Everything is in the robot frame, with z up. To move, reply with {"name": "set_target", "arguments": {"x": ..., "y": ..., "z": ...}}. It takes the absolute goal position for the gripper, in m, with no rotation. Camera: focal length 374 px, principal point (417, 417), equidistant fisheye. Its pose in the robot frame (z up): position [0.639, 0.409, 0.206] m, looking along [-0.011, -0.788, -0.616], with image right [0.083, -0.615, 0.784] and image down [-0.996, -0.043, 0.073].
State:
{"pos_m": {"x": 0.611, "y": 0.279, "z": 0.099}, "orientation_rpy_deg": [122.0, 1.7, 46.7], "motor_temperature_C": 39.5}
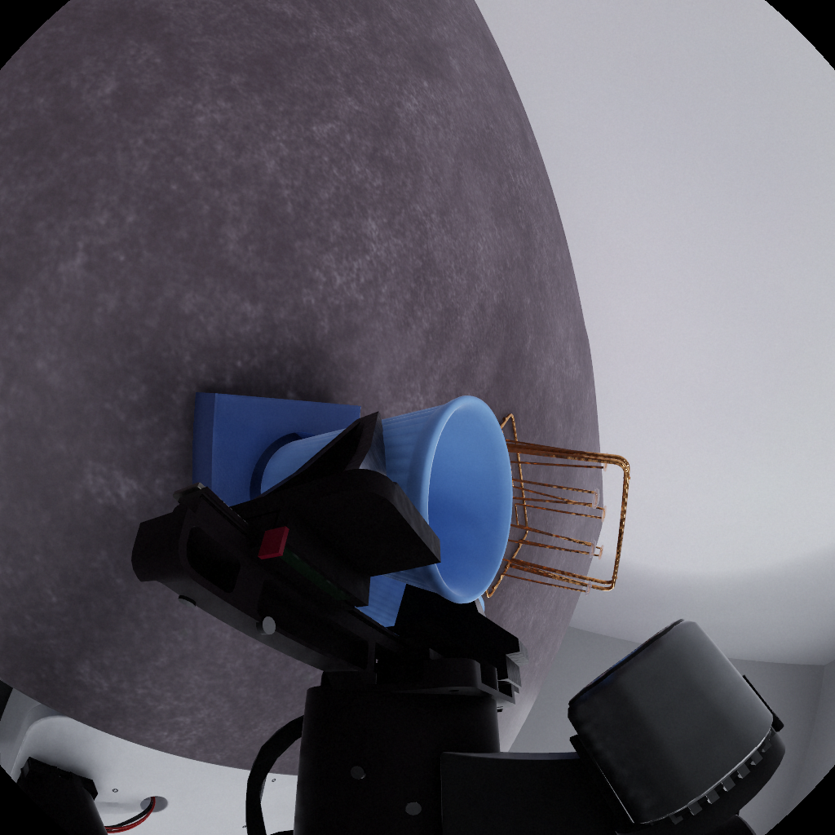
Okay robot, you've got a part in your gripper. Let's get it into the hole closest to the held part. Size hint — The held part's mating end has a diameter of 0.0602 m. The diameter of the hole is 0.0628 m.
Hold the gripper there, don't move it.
{"name": "set_target", "arguments": {"x": 0.611, "y": 0.279, "z": 0.099}}
